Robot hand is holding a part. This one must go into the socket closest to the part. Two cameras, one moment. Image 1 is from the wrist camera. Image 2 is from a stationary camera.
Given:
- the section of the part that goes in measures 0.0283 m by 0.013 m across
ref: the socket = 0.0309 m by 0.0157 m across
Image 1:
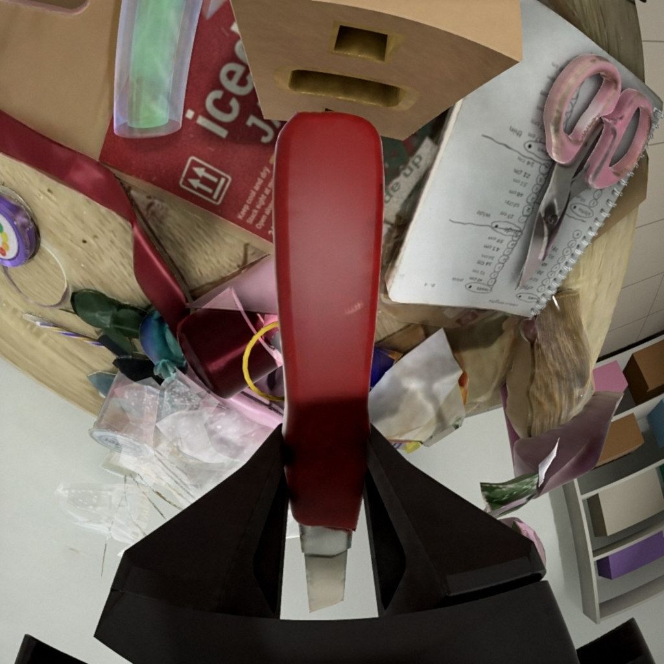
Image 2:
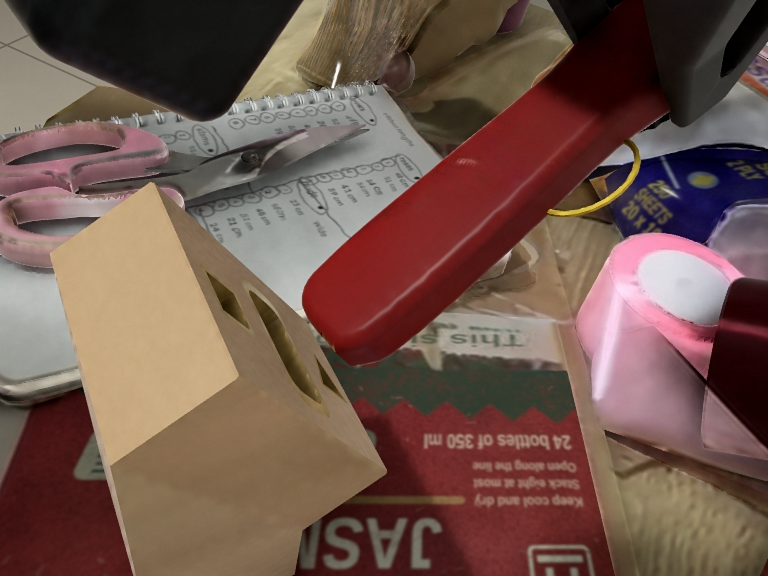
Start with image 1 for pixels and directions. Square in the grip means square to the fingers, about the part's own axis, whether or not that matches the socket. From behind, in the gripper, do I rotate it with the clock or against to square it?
against
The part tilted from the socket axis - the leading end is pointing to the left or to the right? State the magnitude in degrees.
7 degrees left
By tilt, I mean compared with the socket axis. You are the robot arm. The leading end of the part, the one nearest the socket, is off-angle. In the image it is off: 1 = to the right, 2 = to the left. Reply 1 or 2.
2
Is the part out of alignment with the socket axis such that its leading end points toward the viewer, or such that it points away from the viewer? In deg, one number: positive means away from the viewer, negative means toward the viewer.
1
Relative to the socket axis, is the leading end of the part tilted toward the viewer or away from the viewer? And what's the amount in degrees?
1 degree away
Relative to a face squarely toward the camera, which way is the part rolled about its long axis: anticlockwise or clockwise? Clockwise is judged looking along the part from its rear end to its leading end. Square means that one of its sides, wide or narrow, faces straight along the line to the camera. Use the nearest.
clockwise
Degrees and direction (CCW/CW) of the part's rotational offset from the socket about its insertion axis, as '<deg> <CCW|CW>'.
7 CW
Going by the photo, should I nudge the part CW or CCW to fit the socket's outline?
Nudge it 7° CCW.
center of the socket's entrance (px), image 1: (346, 88)
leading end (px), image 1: (328, 115)
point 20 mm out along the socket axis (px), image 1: (335, 155)
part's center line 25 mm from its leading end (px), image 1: (327, 205)
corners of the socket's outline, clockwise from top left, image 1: (287, 68), (411, 90), (393, 109), (288, 91)
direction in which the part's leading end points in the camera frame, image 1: [0.01, -0.96, -0.28]
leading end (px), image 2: (323, 337)
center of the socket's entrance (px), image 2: (284, 345)
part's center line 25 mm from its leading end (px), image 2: (404, 266)
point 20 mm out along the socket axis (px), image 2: (355, 297)
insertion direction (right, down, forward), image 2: [-0.82, 0.57, 0.04]
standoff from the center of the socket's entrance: 9 mm
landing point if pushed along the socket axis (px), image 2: (292, 358)
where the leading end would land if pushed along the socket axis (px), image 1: (332, 87)
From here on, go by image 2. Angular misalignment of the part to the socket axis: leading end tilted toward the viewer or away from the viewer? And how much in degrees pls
3 degrees toward
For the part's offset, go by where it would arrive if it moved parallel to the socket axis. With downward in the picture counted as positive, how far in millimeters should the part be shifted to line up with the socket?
-3 mm
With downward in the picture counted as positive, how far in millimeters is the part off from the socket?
+3 mm
